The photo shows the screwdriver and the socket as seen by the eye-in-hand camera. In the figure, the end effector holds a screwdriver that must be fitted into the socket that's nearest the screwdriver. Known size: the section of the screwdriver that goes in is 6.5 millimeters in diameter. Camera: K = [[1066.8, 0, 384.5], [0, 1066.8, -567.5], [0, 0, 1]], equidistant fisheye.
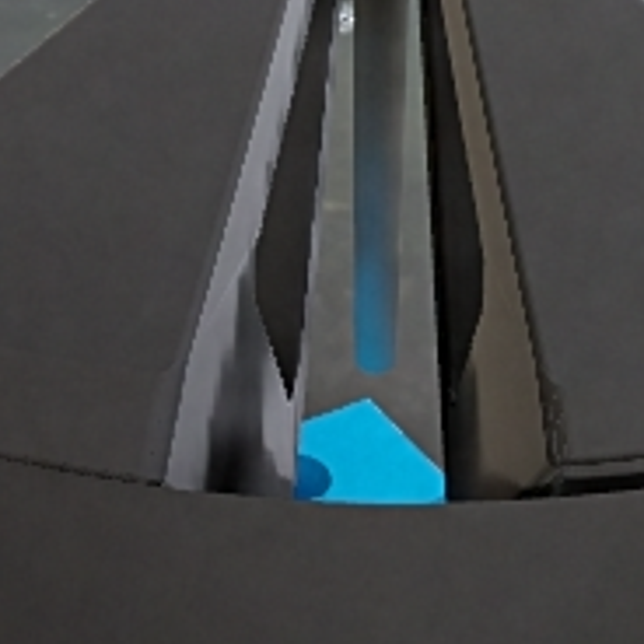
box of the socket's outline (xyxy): [266, 453, 331, 500]
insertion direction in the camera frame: [-0.18, 0.98, -0.02]
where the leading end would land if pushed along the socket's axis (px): (351, 437)
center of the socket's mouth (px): (299, 476)
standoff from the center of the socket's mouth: 23.5 mm
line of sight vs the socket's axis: 35.0 degrees

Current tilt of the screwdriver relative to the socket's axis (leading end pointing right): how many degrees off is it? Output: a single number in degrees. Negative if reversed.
7.9

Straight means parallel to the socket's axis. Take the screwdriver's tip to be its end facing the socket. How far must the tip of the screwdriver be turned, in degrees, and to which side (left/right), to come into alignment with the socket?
7.9 degrees, left

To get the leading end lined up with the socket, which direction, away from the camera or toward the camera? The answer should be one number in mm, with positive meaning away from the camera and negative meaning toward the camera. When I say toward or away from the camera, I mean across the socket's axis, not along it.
-12.1

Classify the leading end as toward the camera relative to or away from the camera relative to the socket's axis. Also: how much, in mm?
12.1 mm away
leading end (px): (375, 360)
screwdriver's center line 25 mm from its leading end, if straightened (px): (405, 261)
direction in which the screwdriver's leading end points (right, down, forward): [-0.01, 0.99, 0.13]

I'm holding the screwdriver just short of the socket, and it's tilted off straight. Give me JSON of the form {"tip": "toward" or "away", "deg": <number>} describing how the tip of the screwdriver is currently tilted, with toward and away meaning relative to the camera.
{"tip": "away", "deg": 10.1}
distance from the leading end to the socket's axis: 13.7 mm
